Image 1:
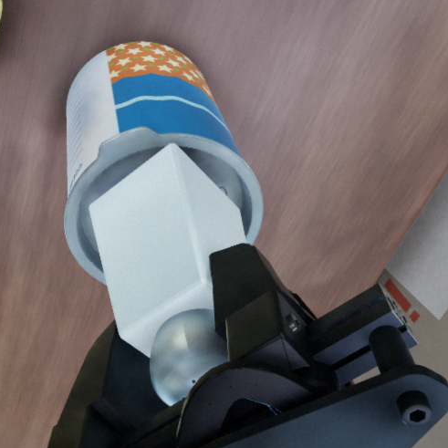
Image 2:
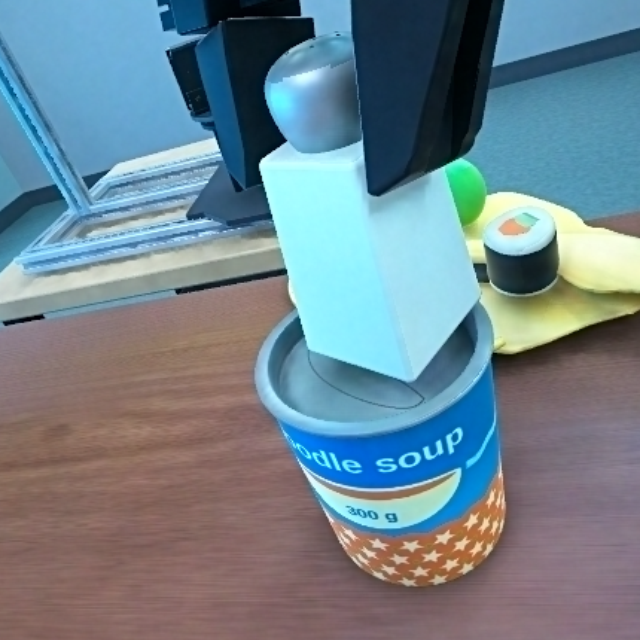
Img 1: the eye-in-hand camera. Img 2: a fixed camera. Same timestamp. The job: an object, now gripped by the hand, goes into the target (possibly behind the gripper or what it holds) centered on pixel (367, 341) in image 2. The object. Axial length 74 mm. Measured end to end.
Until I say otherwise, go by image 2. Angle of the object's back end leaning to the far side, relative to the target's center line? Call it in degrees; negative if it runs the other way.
-1
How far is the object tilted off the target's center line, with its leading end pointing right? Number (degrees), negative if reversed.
+1
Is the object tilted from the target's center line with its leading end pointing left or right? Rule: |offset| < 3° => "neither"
neither
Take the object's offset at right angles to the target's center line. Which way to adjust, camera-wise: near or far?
Near.
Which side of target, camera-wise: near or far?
Far.
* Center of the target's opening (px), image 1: (165, 223)
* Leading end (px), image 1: (165, 206)
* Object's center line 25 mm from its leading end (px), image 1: (176, 258)
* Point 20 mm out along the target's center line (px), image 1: (173, 262)
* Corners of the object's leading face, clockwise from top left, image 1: (86, 205), (172, 138), (240, 208), (158, 265)
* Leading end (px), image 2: (394, 324)
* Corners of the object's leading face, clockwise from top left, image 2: (379, 277), (484, 296), (413, 386), (307, 351)
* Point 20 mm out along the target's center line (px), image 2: (350, 282)
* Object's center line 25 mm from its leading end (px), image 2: (372, 247)
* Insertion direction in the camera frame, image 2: [0.29, 0.78, 0.56]
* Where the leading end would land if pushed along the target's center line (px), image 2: (395, 330)
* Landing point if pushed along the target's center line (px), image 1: (164, 202)
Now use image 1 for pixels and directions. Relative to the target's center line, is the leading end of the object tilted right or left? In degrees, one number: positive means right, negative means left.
0
